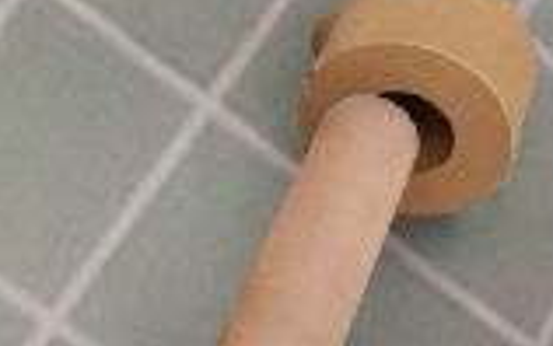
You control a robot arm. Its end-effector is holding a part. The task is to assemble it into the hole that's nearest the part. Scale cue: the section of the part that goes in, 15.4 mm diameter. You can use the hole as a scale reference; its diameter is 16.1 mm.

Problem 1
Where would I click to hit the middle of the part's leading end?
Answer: (375, 123)
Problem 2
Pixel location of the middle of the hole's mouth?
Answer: (402, 133)
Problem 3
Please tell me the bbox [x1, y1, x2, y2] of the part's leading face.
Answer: [334, 89, 417, 157]
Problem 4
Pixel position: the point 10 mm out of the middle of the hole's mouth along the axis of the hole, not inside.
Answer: (386, 174)
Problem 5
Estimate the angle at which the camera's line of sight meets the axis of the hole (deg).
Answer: 40.7
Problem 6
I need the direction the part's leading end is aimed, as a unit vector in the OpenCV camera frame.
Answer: [0.35, -0.68, 0.65]
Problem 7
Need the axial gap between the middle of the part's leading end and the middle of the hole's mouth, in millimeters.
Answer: 0.6
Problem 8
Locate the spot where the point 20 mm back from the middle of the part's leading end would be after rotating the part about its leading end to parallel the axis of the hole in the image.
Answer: (340, 207)
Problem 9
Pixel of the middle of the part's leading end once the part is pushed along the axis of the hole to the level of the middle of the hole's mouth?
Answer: (376, 121)
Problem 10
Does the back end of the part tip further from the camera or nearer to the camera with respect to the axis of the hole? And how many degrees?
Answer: 1.1 deg further
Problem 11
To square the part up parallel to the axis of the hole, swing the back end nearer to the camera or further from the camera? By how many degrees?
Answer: 1.1 deg nearer
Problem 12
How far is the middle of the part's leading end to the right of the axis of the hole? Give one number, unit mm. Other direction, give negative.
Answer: -4.4
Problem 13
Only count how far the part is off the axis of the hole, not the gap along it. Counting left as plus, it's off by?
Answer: 4.4 mm
